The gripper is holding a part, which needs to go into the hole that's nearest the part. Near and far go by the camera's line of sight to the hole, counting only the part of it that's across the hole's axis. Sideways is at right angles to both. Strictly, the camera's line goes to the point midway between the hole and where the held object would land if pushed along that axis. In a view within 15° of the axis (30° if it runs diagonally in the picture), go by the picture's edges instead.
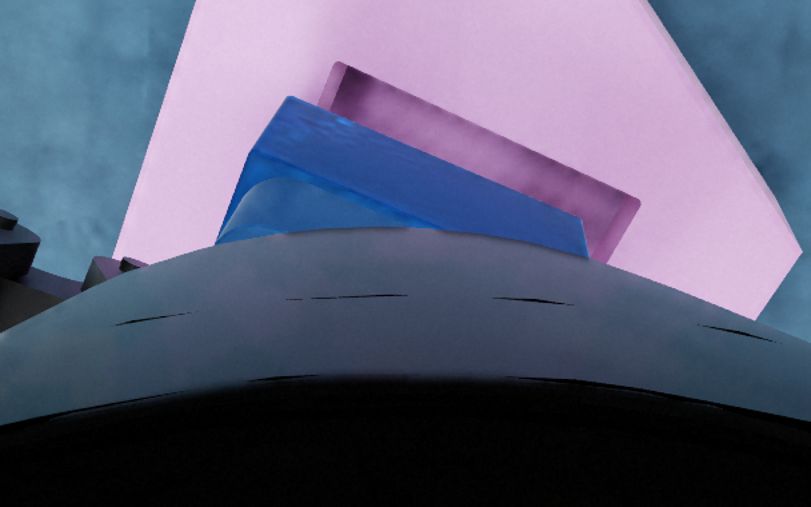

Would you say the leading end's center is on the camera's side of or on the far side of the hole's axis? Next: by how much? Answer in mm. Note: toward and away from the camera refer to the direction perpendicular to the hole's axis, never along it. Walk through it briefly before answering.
Leading end at (373, 289), hole at (418, 270)
Gap along the axis ≈ 12.4 mm
Pushed straight in, it lands at (383, 270)
Its miss has a component of 14.1 px away from the camera
Scale that way ≈ 4.1 px/mm
Offset = 14.1 / 4.1 = 3.4 mm
=> 3.4 mm to the far side
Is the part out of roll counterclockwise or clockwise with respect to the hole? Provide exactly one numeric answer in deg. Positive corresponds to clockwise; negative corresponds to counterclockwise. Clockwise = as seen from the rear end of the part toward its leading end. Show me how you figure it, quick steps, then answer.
Across its leading end, its midline runs from (234, 231) to (511, 348)
Matched to the hole, that would run from (234, 230) to (511, 348)
So it's rolled about 0°
=> 0
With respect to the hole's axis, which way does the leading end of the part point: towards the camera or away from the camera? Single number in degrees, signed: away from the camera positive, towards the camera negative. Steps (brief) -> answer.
Leading end at (373, 289)
10 mm back along its center line: (368, 309)
If it were straight, that would be at (364, 307)
The difference has a component of 0.3 px away from the camera
At about 4.34 px/mm, that's 0.3 / 4.34 = 0.1 mm
Its rear end leans asin(0.1 / 10) = 1° that way, so its leading end points towards the camera
=> -1
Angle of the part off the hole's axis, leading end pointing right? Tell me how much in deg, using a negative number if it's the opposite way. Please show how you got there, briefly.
Leading end at (373, 289)
10 mm back along its center line: (368, 309)
If it were straight, that would be at (364, 307)
The difference has a component of 5.0 px right
At about 4.8 px/mm, that's 5.0 / 4.8 = 1.0 mm
Its rear end leans asin(1.0 / 10) = 6° that way, so its leading end points left
=> -6
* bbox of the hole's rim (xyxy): [226, 59, 643, 458]
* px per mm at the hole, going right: 4.5
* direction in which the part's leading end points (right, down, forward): [0.17, -0.45, 0.88]
